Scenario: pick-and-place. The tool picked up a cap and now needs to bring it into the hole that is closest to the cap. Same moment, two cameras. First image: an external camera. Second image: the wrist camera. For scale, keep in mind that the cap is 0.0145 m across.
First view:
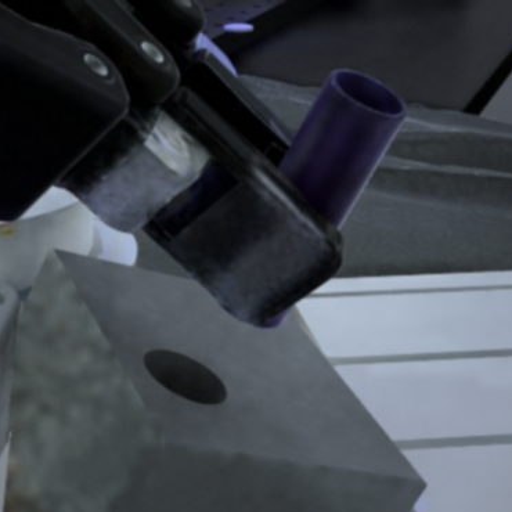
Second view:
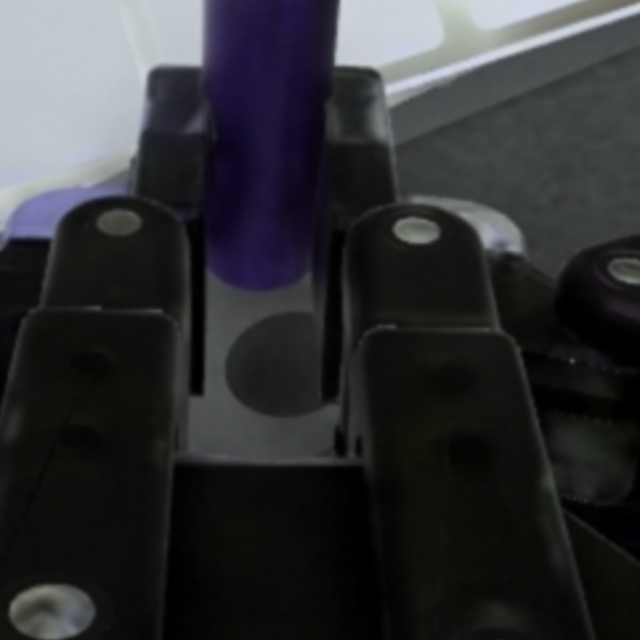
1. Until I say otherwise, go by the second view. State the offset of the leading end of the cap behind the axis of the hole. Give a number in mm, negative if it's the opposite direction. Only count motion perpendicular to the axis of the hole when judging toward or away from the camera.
+4.1

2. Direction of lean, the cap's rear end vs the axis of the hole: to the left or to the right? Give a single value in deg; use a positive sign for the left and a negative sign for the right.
-10

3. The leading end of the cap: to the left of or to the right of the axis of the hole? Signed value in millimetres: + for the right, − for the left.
-0.8
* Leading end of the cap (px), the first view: (248, 302)
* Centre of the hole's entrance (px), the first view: (185, 376)
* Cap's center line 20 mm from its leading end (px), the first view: (298, 215)
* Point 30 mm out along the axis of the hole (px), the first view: (257, 240)
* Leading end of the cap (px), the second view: (259, 247)
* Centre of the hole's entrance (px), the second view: (290, 363)
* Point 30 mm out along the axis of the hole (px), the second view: (256, 203)
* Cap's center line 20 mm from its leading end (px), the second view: (264, 128)
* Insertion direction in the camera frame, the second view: [0.14, 0.64, 0.76]
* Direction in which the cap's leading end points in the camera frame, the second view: [-0.03, 0.64, 0.76]
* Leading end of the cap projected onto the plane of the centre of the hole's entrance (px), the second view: (279, 340)
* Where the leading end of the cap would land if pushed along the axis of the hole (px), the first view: (205, 382)

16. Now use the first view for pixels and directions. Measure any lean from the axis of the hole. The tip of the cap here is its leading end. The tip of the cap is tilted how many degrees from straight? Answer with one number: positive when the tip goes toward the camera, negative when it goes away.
-10°

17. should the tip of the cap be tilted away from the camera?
no
